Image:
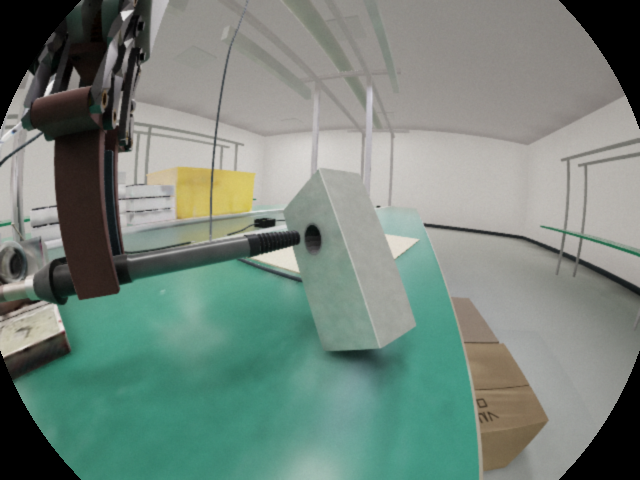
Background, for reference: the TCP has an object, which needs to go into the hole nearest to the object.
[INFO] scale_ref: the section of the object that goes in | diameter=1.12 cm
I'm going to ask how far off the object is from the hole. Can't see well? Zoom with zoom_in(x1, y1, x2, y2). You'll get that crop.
zoom_in(220, 190, 330, 300)
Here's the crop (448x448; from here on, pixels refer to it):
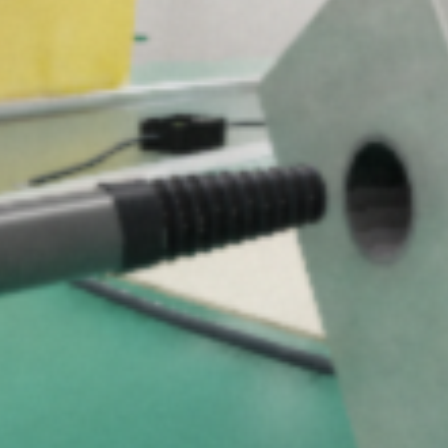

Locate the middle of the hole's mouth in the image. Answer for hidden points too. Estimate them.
(377, 200)

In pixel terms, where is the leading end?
(316, 192)

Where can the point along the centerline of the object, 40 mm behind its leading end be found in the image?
(40, 242)

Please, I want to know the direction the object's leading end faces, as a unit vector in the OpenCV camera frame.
[0.80, -0.16, 0.58]

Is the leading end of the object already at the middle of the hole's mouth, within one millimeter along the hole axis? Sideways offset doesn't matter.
no

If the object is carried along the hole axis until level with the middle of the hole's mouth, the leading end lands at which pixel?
(379, 187)

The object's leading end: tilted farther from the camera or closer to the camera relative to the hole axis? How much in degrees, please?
closer, 1°

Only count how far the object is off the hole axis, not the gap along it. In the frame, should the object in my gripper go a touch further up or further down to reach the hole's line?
down

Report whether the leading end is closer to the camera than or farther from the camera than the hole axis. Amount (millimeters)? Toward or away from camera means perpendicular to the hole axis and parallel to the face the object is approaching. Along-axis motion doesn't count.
closer, 1 mm

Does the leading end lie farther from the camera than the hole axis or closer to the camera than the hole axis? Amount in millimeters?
closer, 1 mm

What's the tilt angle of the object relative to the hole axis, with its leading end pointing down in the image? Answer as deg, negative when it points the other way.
-4
